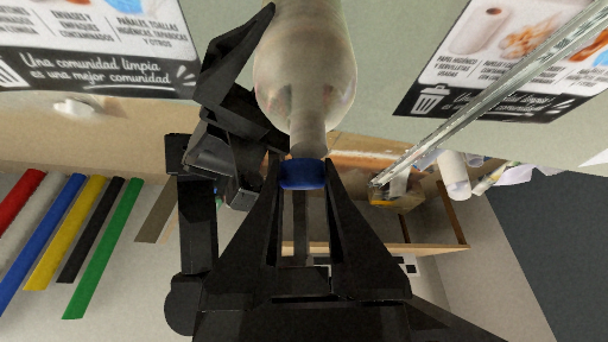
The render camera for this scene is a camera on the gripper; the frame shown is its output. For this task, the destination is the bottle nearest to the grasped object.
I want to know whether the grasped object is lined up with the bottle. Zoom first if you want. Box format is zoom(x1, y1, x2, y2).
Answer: zoom(230, 100, 350, 220)
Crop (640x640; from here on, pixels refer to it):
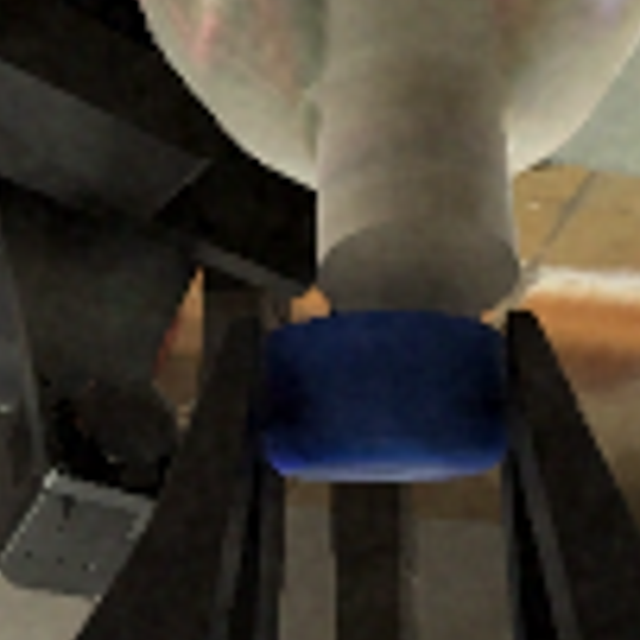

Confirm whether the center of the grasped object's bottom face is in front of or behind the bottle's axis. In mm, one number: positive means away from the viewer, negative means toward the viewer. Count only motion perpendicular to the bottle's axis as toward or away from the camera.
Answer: 4

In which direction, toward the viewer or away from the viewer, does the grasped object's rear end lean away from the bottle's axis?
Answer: away

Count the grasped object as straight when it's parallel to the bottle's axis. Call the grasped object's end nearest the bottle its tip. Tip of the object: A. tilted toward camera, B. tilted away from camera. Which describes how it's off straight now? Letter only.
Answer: A

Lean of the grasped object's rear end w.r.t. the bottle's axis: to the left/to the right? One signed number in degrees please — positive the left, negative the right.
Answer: 0.5

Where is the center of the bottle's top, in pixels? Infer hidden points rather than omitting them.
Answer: [418, 279]

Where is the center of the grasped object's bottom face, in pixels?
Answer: [383, 342]

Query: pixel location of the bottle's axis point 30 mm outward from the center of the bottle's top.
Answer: [430, 516]

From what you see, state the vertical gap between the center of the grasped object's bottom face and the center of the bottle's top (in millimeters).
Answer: 6 mm

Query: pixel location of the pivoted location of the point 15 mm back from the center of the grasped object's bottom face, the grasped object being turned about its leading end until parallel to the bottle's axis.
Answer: [387, 457]

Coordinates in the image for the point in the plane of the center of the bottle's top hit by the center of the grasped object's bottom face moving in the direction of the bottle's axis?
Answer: [382, 298]
